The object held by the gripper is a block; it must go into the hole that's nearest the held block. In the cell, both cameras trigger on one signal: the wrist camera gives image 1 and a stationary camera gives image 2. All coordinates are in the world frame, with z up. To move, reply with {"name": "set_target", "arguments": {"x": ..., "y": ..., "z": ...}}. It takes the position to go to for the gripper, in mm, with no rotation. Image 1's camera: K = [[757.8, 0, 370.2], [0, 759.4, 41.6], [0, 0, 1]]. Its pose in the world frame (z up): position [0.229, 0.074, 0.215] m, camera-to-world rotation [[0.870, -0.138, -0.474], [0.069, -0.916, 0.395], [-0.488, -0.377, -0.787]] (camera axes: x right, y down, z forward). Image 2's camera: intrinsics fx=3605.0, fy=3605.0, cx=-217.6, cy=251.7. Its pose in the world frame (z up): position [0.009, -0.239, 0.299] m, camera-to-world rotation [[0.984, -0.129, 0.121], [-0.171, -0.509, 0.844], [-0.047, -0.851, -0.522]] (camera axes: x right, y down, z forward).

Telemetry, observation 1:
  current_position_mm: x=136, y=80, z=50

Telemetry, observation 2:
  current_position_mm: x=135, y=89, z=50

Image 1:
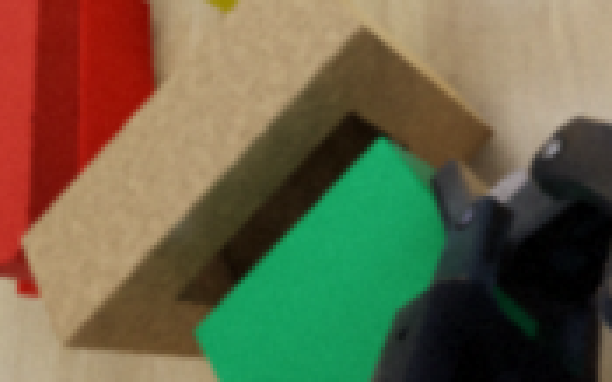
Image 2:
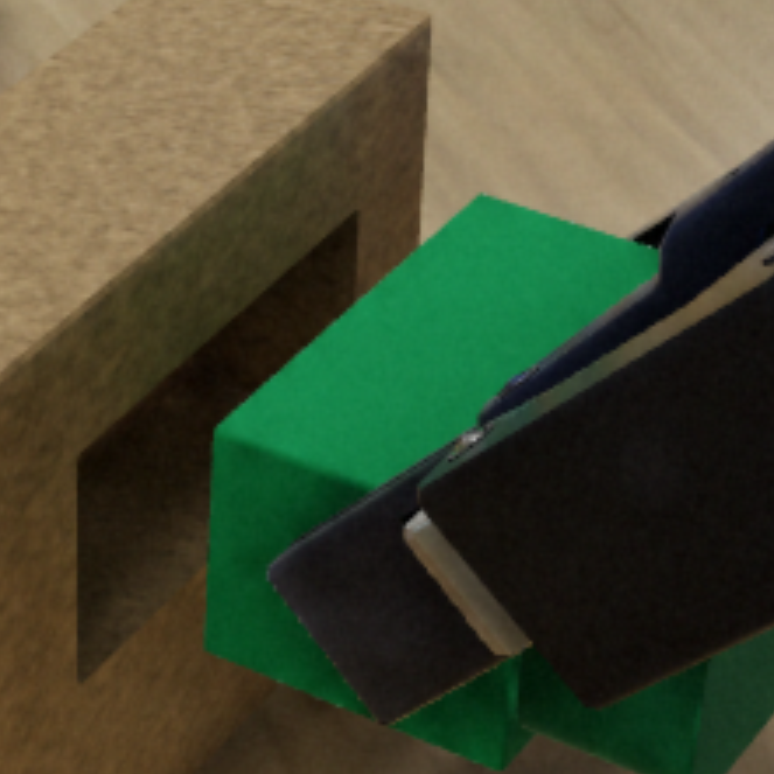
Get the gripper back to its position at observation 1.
{"name": "set_target", "arguments": {"x": 136, "y": 80, "z": 50}}
